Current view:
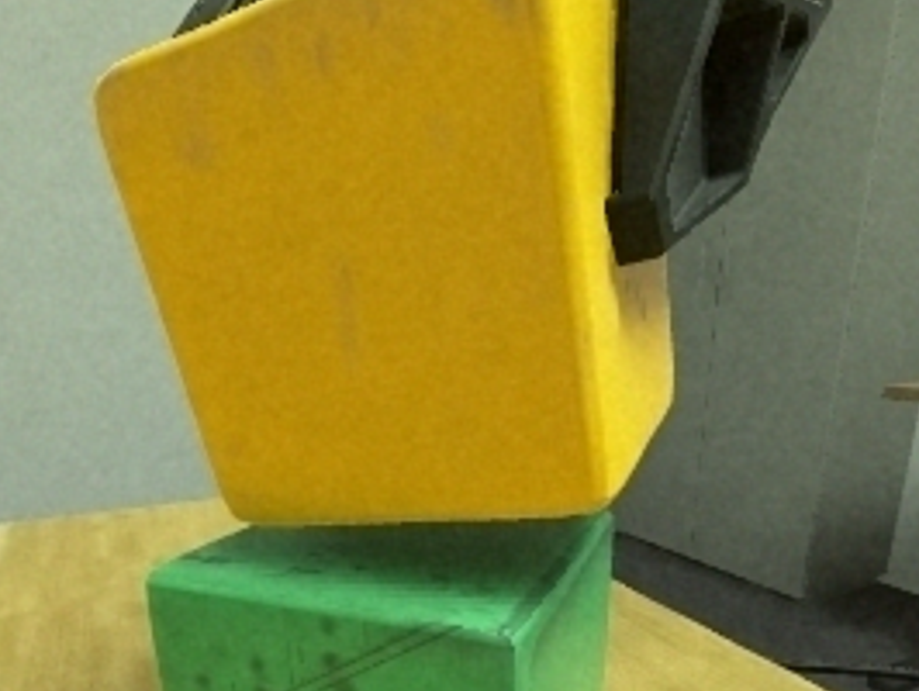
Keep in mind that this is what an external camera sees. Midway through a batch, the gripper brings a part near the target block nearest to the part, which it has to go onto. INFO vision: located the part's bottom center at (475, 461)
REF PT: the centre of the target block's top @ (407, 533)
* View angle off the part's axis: 76 degrees
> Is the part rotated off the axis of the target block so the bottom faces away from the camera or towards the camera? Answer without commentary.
Away
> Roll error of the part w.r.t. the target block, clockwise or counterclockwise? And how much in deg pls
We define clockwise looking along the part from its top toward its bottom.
Clockwise, 1 degree
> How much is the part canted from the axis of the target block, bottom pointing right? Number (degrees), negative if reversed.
+10
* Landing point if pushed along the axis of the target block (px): (475, 523)
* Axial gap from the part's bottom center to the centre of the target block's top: 7.5 mm
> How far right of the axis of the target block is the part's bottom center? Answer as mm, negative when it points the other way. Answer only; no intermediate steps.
+8.0
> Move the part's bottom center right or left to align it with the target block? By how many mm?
Left, 8.0 mm
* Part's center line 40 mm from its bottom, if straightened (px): (471, 48)
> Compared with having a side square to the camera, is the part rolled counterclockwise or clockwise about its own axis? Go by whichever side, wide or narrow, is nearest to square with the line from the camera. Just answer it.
Clockwise
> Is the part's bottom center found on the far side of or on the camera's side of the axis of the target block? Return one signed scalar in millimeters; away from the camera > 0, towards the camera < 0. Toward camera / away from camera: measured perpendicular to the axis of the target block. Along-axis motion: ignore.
+3.2
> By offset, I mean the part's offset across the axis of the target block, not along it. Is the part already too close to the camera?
No
